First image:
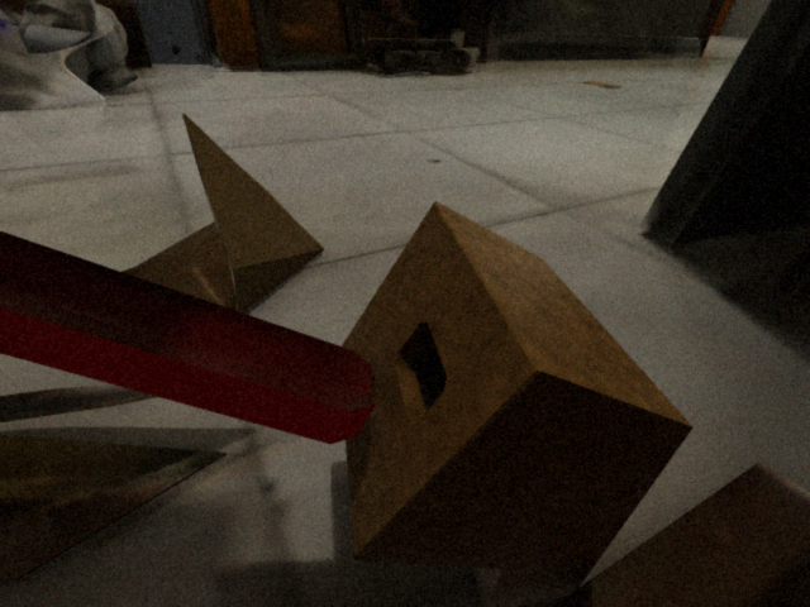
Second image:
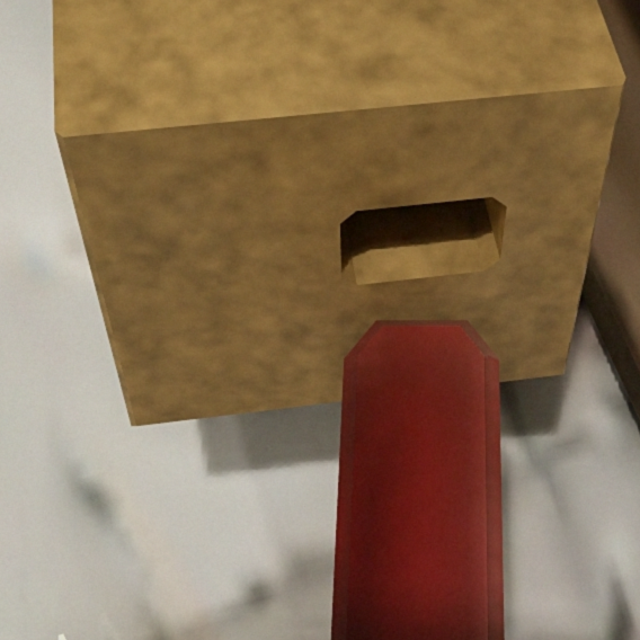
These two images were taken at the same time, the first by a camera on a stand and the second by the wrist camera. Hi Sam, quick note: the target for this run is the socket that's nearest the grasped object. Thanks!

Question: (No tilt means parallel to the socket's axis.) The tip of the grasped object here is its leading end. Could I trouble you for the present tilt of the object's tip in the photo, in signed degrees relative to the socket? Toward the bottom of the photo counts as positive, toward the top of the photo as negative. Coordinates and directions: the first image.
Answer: +2°

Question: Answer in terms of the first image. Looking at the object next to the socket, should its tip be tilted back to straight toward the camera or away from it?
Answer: Its tip should be tilted back away from the camera.

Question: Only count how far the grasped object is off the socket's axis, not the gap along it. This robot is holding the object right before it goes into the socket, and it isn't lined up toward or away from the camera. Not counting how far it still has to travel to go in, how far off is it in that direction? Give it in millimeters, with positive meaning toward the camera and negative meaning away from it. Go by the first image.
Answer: -10 mm

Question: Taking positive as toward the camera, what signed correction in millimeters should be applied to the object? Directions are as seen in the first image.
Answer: +10 mm

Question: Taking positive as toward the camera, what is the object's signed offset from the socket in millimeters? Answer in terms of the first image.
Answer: -10 mm

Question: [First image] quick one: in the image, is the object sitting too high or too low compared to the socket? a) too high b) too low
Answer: b

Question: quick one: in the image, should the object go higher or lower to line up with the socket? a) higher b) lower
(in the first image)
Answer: a

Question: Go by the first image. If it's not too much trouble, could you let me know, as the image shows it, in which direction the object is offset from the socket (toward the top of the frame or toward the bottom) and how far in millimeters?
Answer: Toward the bottom of the frame, 10 mm
